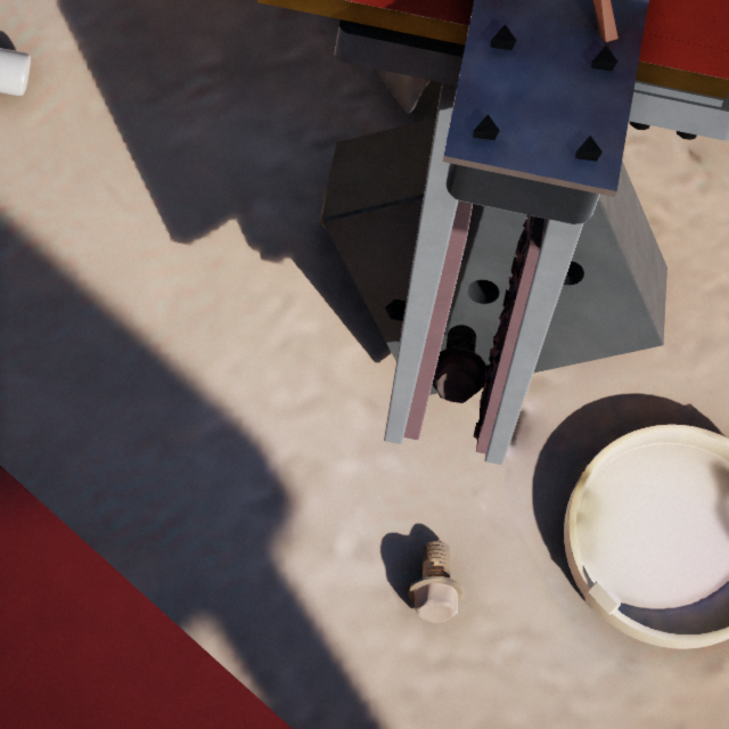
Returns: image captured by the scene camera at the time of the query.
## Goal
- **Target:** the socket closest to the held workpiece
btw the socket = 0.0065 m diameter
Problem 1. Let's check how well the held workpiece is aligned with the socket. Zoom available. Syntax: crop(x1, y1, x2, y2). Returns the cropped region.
crop(370, 200, 580, 410)
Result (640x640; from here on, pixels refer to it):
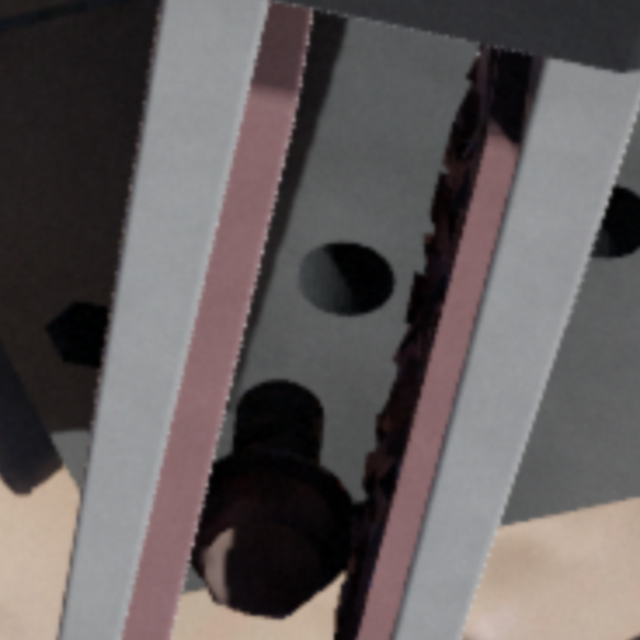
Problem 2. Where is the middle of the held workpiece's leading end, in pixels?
(280, 412)
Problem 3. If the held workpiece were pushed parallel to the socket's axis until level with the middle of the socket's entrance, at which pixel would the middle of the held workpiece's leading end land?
(294, 307)
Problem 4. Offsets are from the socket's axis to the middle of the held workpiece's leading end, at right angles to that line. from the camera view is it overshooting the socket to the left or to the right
to the left
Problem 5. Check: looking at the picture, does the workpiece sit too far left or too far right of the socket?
Too far left
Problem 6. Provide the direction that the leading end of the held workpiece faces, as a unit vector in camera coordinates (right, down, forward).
[0.09, -0.55, 0.83]
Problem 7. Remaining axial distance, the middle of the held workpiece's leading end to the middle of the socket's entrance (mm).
10.2 mm
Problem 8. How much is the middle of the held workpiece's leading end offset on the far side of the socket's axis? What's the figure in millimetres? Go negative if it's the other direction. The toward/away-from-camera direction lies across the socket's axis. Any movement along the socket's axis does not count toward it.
3.1
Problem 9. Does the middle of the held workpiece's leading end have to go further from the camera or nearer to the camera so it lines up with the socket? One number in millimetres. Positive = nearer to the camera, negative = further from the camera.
3.1
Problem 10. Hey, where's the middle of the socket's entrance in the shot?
(345, 279)
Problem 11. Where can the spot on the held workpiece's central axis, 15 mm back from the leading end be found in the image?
(266, 540)
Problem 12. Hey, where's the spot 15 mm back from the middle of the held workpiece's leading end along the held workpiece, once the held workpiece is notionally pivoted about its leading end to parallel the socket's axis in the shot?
(260, 571)
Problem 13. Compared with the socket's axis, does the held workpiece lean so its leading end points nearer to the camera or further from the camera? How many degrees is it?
Further, 9.8°
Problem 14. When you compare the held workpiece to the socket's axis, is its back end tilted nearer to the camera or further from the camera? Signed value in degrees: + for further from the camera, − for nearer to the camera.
-9.8
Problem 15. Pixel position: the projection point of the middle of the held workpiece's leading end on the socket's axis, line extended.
(332, 383)
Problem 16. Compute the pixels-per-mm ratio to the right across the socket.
15.2
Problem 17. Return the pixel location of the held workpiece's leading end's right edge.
(324, 417)
